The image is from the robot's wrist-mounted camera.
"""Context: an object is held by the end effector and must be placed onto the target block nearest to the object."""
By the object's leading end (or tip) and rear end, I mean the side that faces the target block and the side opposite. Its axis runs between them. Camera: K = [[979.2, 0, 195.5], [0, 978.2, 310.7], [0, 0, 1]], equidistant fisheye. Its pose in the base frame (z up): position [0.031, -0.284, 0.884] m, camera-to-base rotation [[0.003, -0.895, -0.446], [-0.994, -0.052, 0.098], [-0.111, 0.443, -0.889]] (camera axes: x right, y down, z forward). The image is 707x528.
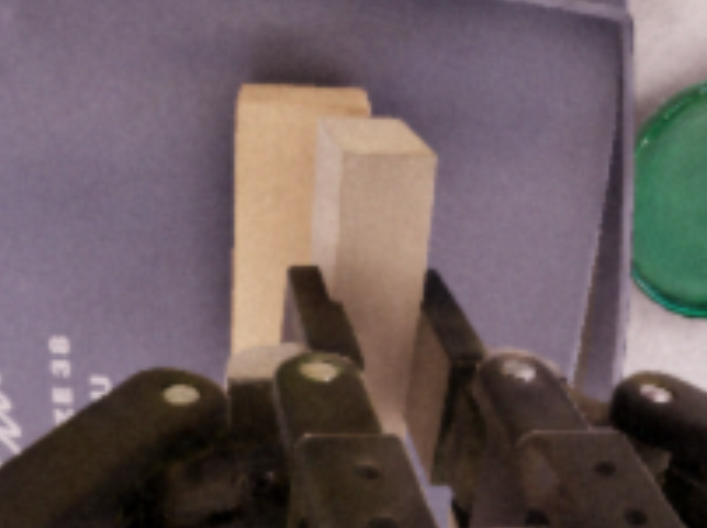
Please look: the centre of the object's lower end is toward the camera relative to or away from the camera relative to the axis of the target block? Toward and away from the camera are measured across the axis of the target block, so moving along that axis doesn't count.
toward
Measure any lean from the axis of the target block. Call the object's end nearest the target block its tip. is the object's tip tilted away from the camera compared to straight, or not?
yes
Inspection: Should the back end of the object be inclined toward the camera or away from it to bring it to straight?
The back end should be inclined 3° away from the camera.
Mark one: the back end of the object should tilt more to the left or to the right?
left
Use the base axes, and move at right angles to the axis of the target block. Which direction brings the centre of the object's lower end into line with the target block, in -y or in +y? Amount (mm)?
+y, 9.6 mm
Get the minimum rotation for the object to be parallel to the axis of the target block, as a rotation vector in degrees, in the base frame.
[-8, -3, 0]
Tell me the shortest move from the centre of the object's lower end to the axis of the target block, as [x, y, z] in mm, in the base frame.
[-2.1, 9.6, 0.0]
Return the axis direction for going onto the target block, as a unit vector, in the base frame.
[0.00, 0.00, -1.00]
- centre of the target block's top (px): (295, 283)
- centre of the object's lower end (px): (345, 316)
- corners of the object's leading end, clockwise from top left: (317, 115), (400, 118), (365, 486), (293, 487)
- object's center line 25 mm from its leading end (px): (370, 377)
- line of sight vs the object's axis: 26 degrees
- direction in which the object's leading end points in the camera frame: [-0.03, -0.39, 0.92]
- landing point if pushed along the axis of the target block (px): (342, 277)
